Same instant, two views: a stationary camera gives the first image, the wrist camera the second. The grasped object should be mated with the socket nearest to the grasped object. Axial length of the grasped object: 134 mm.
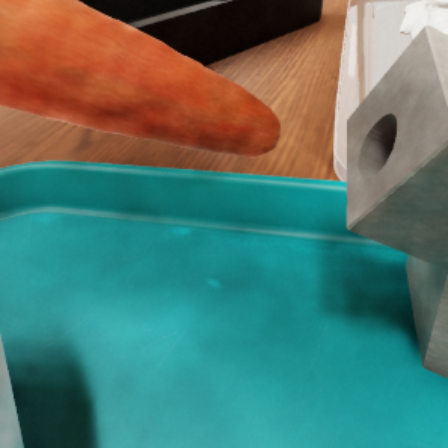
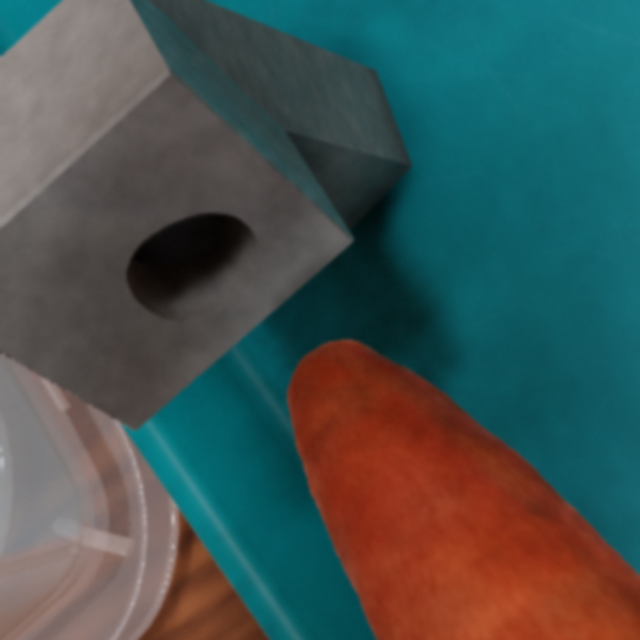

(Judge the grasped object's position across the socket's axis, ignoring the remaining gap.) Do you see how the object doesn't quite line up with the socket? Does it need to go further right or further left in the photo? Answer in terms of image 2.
It needs to go further left.
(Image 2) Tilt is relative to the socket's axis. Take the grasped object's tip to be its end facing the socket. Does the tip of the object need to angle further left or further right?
Further right
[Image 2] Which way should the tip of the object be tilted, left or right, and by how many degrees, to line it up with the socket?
Right, 2 degrees
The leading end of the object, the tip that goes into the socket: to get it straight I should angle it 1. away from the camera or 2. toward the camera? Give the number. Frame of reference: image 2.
2
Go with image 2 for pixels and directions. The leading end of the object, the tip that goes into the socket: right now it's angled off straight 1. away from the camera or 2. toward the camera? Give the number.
1
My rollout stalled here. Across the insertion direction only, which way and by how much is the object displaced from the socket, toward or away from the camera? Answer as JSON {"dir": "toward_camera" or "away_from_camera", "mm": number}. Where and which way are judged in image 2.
{"dir": "away_from_camera", "mm": 2}
